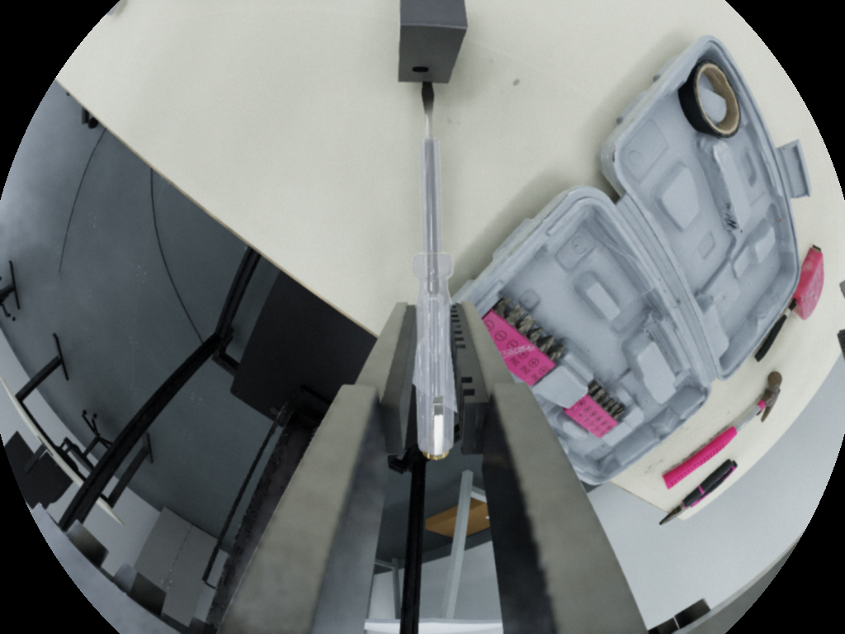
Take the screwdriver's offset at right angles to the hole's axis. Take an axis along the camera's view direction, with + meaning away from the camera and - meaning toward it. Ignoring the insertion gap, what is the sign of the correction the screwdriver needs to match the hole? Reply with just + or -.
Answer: -
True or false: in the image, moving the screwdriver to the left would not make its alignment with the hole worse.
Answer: True
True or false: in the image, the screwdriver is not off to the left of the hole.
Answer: True
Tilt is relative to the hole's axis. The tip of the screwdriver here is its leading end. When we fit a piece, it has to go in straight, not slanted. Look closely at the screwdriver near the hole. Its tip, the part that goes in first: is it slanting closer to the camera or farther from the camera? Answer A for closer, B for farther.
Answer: A
